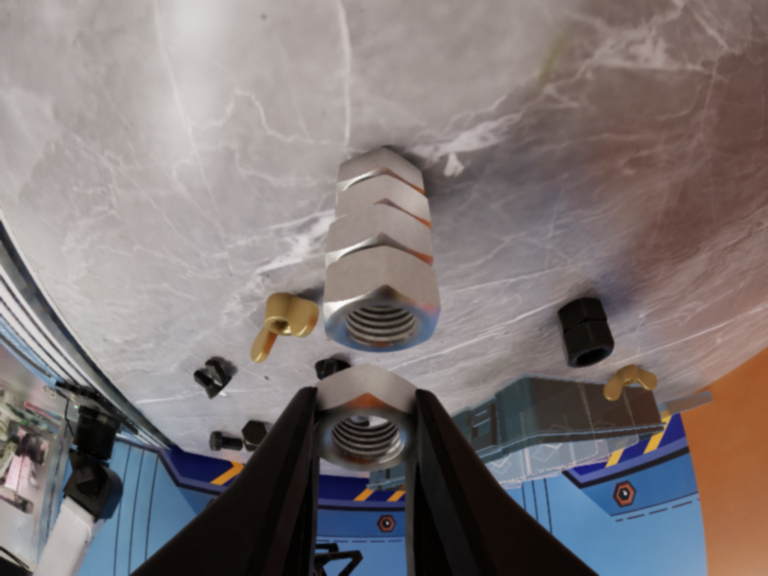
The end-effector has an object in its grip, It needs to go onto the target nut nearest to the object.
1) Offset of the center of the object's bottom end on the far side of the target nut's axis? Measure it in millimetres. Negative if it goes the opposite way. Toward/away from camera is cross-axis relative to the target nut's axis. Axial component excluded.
+16.8
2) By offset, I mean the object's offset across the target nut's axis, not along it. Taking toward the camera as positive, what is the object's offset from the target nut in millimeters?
-16.8 mm
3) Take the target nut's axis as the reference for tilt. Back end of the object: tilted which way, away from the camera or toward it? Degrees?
Toward the camera, 27°
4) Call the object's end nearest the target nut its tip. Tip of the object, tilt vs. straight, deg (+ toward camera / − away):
-27°
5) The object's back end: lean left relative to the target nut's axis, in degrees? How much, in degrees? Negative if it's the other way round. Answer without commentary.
-1
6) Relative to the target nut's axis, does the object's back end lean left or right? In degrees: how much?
1 degree right
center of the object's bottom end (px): x=365, y=403
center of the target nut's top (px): x=379, y=329
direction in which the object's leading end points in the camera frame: [-0.03, -0.42, 0.90]
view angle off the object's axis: 44 degrees
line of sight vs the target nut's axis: 59 degrees
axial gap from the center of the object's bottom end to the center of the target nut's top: 10.5 mm
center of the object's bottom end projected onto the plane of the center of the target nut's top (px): x=366, y=363
